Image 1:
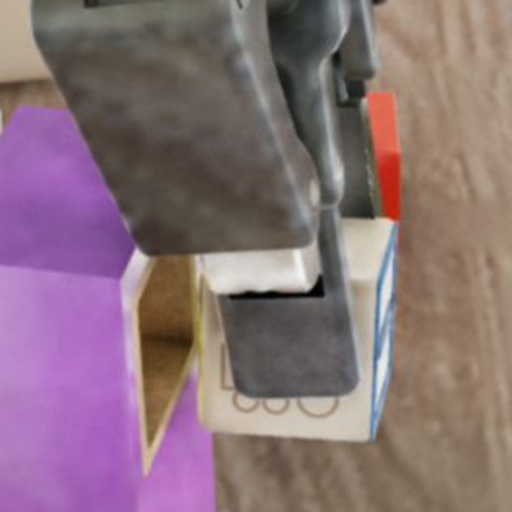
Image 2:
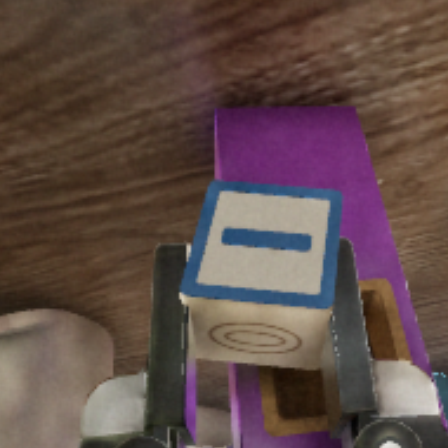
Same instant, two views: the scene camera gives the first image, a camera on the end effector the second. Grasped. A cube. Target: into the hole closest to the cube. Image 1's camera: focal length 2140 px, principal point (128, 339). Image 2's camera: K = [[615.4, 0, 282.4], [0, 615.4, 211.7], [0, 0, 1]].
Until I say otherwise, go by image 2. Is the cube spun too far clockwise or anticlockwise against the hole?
clockwise
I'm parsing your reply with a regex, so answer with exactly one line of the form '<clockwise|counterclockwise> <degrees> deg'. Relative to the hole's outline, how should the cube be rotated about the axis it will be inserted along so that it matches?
counterclockwise 14 deg
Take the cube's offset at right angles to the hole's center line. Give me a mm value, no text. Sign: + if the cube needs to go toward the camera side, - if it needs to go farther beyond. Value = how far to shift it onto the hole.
4.2
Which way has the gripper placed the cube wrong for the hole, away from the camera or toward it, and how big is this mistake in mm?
Away from the camera, 4.2 mm.
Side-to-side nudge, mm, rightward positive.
18.2 mm
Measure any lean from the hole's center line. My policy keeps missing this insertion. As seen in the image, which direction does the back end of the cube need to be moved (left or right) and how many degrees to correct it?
Right, 4 degrees
